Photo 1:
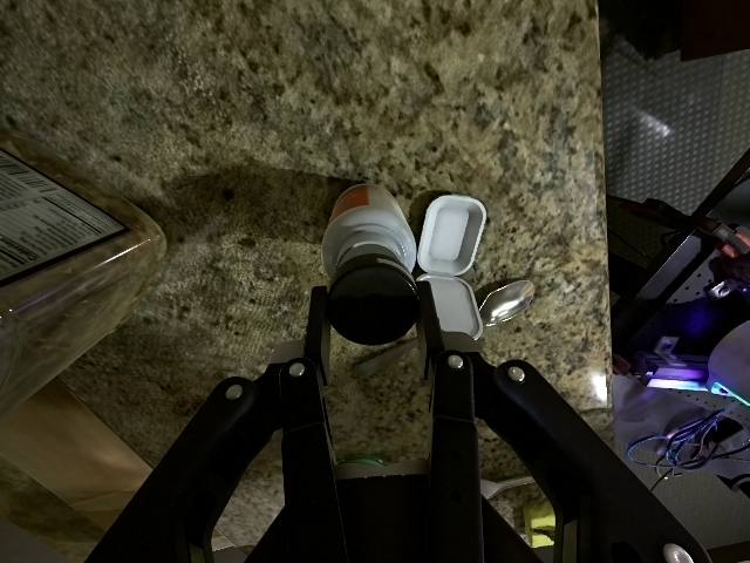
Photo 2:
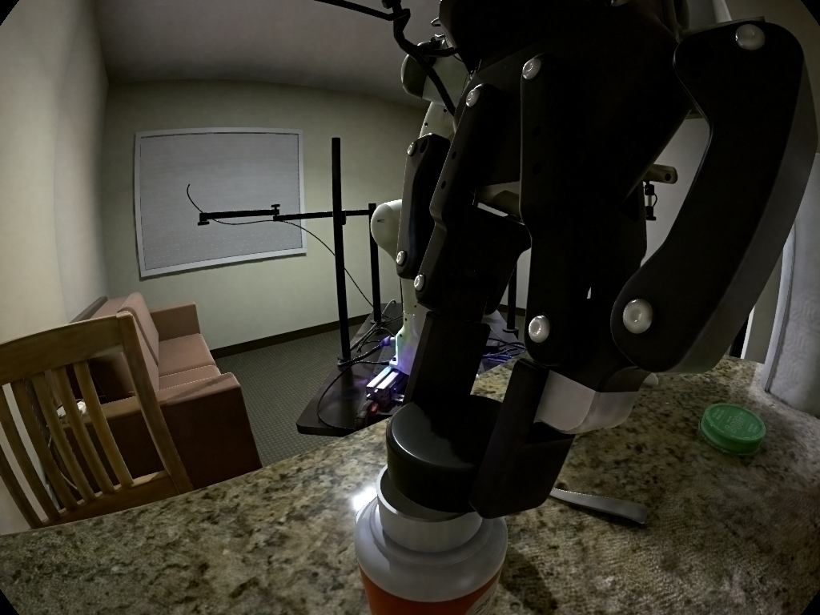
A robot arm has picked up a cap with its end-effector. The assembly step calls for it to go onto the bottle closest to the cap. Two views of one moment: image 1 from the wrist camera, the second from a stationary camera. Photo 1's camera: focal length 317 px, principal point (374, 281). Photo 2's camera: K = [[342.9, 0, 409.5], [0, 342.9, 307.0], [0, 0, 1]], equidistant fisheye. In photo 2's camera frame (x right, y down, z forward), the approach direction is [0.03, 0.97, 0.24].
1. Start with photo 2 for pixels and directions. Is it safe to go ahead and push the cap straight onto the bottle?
Not yet. Move the cap 7 mm left and 4 mm to the near side. Then slide it straight on.
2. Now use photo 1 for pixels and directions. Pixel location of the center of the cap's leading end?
(372, 293)
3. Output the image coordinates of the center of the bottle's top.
(370, 273)
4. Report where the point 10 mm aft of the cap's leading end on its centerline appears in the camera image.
(373, 304)
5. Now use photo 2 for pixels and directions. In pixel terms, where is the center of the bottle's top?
(431, 481)
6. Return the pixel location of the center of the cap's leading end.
(456, 465)
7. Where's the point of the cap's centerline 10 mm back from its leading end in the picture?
(458, 437)
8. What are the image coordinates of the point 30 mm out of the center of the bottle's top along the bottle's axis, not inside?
(430, 391)
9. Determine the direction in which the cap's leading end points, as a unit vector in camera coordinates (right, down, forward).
[0.01, 0.97, 0.23]
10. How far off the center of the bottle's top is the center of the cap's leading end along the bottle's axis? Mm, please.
3 mm
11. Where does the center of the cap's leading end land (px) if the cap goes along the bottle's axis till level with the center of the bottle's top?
(456, 472)
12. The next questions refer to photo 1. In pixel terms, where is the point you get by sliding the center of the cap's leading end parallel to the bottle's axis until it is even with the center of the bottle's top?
(372, 290)
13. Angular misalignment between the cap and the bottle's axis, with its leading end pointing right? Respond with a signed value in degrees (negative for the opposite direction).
0
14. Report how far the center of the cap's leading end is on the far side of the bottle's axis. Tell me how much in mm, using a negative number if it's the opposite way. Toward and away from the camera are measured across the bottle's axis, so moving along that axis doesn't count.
8
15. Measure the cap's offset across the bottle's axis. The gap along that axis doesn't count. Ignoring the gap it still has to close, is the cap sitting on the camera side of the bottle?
No
